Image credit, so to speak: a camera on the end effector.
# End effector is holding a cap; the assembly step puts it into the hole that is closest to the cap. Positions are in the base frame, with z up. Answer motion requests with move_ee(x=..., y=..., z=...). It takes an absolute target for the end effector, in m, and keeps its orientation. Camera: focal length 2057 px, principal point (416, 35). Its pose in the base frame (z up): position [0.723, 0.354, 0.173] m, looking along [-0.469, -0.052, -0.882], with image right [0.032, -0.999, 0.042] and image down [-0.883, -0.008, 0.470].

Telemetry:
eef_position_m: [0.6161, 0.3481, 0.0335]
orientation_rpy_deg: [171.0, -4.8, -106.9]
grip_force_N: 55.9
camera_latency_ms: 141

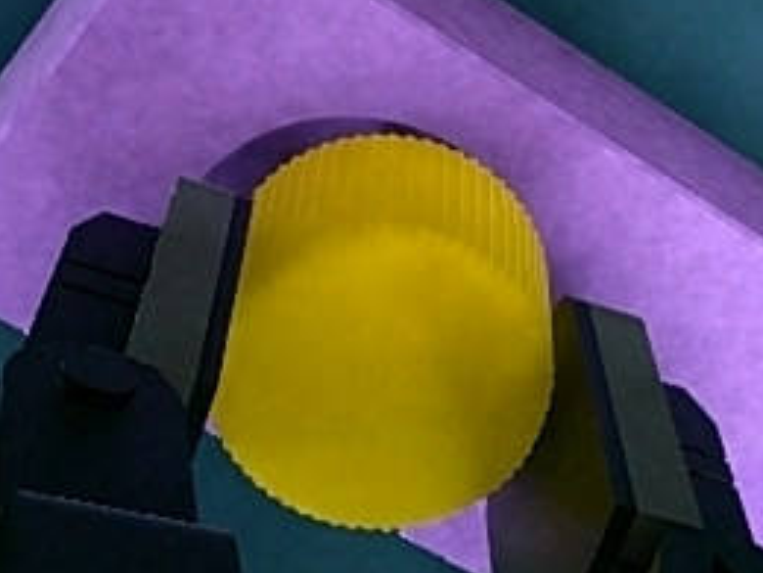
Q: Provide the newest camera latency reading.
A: 141 ms
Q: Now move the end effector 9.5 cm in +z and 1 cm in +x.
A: move_ee(x=0.6261, y=0.3481, z=0.1285)
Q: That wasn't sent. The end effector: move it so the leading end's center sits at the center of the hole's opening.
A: move_ee(x=0.6155, y=0.3516, z=0.0304)
